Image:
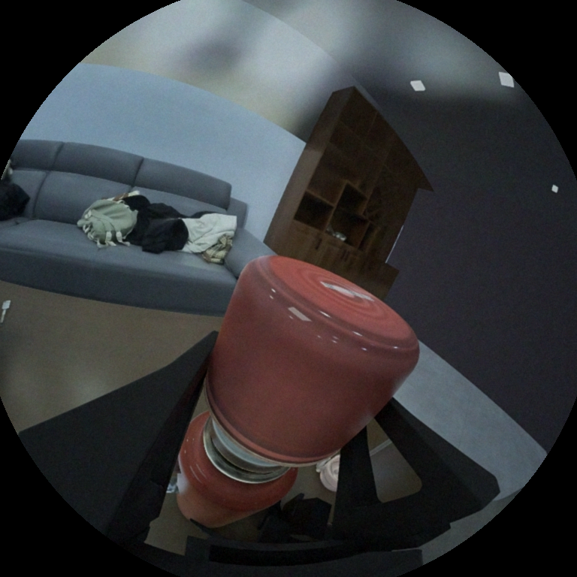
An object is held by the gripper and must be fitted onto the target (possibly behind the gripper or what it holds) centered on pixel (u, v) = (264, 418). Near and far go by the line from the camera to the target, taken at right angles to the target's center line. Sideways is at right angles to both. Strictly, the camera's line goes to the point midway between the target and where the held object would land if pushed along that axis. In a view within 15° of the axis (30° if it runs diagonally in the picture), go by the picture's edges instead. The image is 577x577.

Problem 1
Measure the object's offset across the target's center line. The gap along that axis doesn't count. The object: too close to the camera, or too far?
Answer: Too close
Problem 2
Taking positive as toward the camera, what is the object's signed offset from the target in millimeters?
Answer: +4.3 mm
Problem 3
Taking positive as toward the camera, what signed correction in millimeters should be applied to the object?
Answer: -4.3 mm
